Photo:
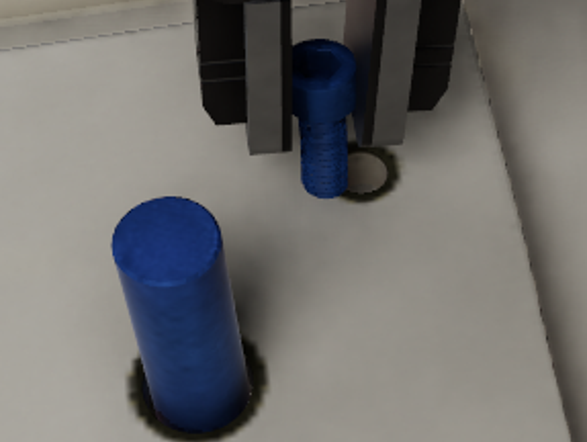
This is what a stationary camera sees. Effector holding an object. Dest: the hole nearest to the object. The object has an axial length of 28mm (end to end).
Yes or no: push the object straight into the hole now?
No. Tilt the object's top 7° closer to the camera, pivoting on its bottom. Shift the object 6.3 mm right and 2.4 mm farther from the camera. Then guide it straight in.
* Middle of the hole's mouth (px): [360, 170]
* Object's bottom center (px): [324, 182]
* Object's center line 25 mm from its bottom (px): [318, 76]
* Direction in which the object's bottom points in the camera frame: [0.14, 0.73, 0.67]
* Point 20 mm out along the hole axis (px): [355, 97]
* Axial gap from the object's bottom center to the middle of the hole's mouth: 0.7 mm
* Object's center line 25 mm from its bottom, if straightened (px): [315, 90]
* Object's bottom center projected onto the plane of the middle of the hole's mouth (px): [325, 184]
